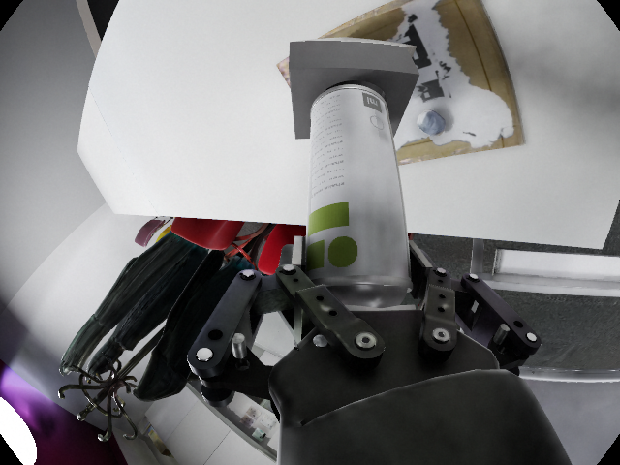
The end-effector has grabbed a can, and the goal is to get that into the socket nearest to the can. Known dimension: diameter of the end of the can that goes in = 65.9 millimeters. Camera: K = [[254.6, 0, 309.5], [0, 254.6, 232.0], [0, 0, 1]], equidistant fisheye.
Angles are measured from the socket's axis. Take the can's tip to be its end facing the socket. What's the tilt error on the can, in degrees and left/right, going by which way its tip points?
3° right

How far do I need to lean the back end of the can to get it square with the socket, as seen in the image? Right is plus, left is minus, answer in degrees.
3°

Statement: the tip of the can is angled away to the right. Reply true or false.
true

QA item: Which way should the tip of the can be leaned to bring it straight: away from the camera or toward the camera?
The tip should be leaned 4° toward the camera.

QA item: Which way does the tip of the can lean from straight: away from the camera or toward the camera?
The tip leans 4° away from the camera.

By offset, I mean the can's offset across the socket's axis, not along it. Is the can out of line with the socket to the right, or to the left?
left

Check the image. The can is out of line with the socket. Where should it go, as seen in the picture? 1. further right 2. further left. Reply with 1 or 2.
1

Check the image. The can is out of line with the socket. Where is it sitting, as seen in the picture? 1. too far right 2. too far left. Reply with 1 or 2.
2

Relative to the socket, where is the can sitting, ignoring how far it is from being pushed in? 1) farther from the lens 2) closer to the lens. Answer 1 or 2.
2

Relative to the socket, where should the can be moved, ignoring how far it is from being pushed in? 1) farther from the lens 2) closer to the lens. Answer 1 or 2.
1
